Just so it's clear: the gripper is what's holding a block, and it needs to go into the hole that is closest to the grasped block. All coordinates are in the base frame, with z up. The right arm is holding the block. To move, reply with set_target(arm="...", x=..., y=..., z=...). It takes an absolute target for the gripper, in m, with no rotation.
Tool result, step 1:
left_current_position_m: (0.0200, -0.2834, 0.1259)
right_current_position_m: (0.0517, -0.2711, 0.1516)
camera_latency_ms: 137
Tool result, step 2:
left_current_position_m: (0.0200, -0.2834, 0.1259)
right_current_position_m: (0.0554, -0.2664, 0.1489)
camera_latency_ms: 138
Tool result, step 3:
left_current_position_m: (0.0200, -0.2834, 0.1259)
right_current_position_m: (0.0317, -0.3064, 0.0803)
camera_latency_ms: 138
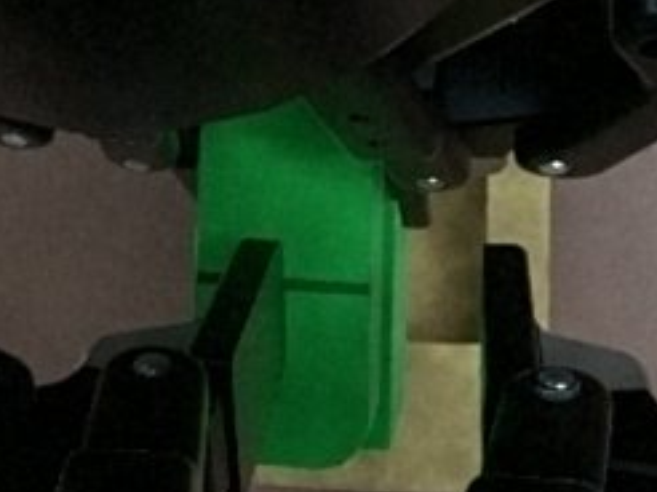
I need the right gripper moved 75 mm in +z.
set_target(arm="right", x=0.0317, y=-0.3064, z=0.1553)
